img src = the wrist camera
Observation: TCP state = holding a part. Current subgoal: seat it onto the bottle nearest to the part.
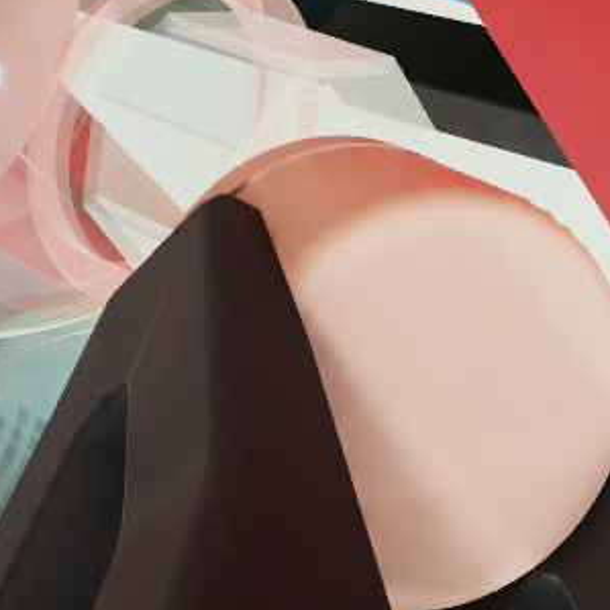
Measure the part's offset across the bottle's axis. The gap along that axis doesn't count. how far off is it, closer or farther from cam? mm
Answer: closer, 3.3 mm
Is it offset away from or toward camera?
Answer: Toward
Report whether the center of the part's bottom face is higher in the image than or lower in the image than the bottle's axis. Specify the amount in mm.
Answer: 9.5 mm lower
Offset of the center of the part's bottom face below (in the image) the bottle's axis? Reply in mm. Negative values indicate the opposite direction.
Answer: 9.5
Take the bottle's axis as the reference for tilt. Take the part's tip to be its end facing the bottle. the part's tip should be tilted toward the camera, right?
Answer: yes
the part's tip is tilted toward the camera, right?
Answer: no
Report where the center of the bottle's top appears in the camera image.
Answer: (332, 197)
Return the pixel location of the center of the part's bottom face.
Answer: (328, 330)
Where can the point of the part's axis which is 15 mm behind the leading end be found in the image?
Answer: (412, 386)
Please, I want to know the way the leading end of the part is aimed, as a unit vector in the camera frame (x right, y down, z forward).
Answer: [-0.36, -0.17, 0.92]
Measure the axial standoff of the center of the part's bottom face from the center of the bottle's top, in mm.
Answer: 8.0
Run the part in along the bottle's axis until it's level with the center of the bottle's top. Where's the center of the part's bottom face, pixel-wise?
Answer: (257, 296)
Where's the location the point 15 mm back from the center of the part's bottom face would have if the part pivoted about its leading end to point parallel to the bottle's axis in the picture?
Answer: (477, 403)
